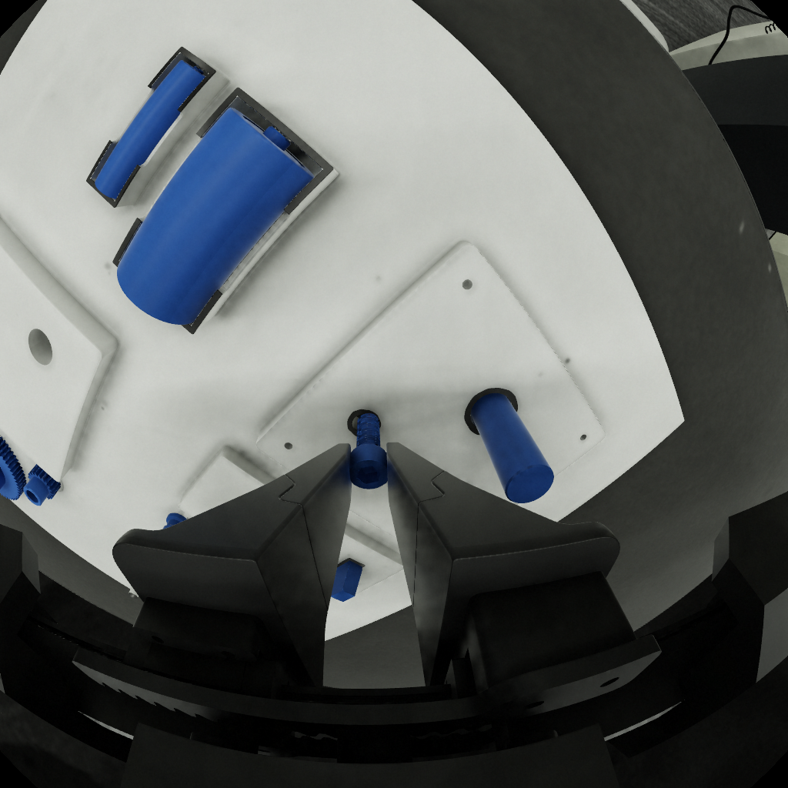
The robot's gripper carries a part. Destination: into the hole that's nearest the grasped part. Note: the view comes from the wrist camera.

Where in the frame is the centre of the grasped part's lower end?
(368, 422)

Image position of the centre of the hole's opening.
(364, 423)

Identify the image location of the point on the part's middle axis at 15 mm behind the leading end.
(368, 448)

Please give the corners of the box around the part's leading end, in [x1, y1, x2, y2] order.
[357, 413, 379, 431]

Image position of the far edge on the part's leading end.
(368, 431)

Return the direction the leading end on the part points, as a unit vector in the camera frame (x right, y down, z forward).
[-0.06, -0.52, 0.85]

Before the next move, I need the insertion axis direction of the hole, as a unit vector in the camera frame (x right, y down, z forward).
[-0.07, -0.50, 0.86]

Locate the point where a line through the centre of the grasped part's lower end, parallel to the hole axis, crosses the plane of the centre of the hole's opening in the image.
(368, 419)

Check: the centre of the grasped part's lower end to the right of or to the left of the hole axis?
Right

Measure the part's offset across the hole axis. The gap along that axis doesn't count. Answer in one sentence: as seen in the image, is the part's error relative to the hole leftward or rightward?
Its error is rightward.

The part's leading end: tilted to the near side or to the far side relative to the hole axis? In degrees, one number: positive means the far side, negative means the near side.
-1

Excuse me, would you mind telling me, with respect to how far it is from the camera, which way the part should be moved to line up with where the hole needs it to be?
Farther from the camera

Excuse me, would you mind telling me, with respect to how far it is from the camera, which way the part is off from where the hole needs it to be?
Too near the camera

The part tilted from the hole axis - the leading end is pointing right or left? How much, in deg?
0°
